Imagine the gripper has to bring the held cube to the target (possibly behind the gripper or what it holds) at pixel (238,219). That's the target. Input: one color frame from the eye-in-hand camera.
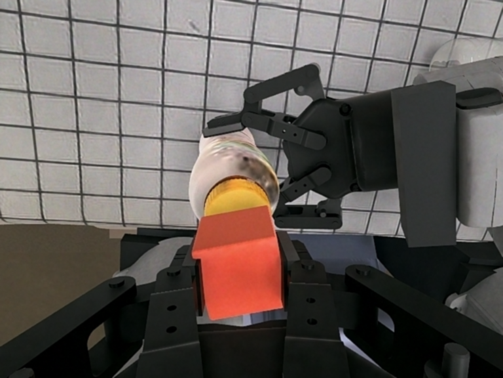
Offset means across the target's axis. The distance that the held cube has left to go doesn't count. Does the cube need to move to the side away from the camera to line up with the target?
No
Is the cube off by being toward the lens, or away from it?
Away from the lens, 5.2 mm.
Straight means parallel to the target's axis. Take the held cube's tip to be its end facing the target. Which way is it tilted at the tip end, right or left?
right
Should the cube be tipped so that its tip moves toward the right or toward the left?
Its tip should move toward the left.
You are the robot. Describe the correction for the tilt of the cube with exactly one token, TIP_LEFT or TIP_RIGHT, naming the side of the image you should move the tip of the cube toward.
TIP_LEFT
